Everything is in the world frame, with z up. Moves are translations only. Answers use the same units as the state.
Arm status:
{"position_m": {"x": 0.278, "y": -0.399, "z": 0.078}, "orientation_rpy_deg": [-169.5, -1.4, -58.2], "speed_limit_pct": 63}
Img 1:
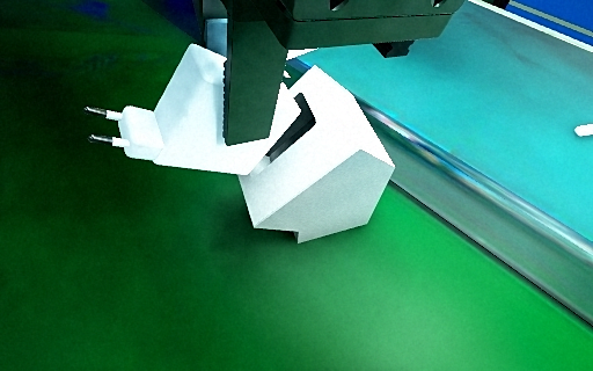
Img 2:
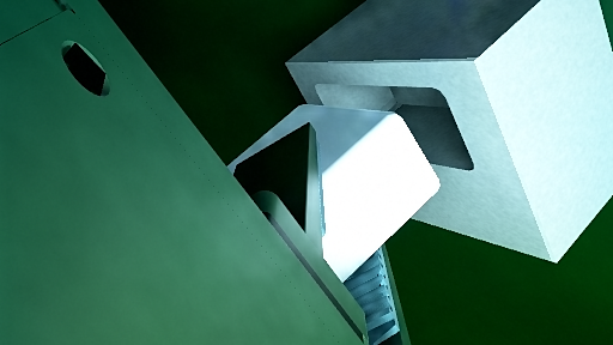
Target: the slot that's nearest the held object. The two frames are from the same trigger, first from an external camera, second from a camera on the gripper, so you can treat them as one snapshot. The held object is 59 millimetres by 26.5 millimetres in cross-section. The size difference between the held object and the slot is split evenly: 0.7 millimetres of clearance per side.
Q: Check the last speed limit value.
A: 63%
